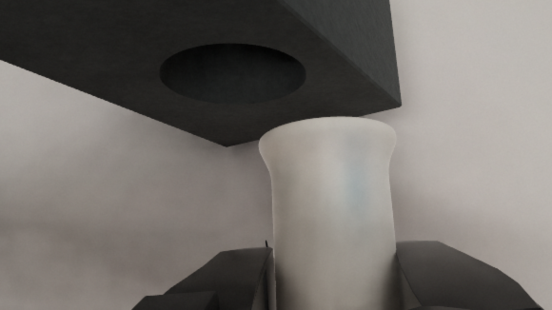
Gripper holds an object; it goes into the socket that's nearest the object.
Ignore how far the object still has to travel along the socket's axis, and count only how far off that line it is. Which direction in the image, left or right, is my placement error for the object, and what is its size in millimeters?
Right, 20 mm
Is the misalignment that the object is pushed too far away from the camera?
No
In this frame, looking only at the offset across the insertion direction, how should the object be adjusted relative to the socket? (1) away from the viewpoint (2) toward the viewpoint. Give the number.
1
